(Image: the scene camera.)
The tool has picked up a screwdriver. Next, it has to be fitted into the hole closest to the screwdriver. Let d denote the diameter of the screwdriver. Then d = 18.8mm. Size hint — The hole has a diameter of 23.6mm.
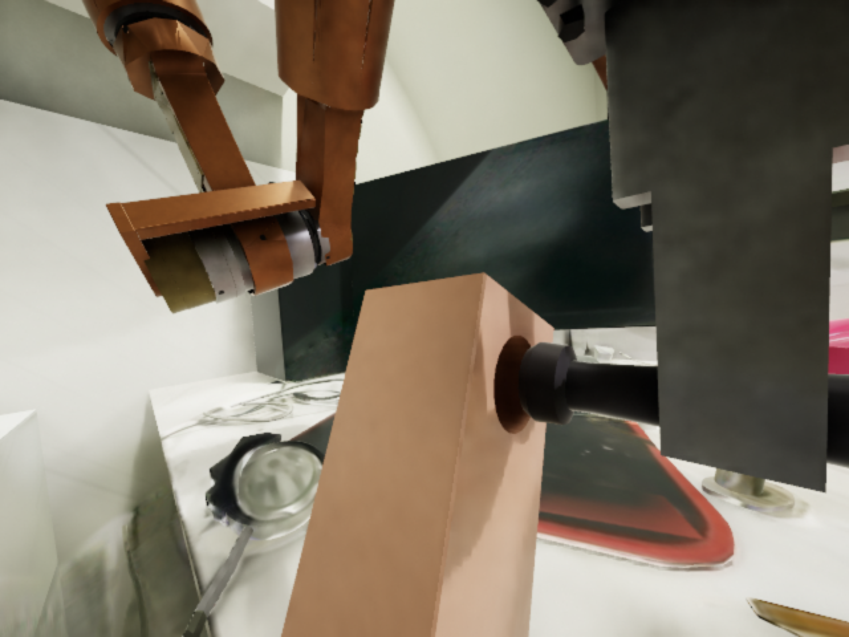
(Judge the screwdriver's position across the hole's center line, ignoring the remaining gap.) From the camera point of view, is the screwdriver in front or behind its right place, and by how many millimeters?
Behind, 2.1 mm
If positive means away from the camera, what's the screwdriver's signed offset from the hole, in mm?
+2.1 mm
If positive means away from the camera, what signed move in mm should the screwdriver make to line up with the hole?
-2.1 mm
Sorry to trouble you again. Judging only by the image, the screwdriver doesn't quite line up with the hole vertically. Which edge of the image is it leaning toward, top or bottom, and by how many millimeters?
Top, 1.2 mm
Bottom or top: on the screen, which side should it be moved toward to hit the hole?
bottom
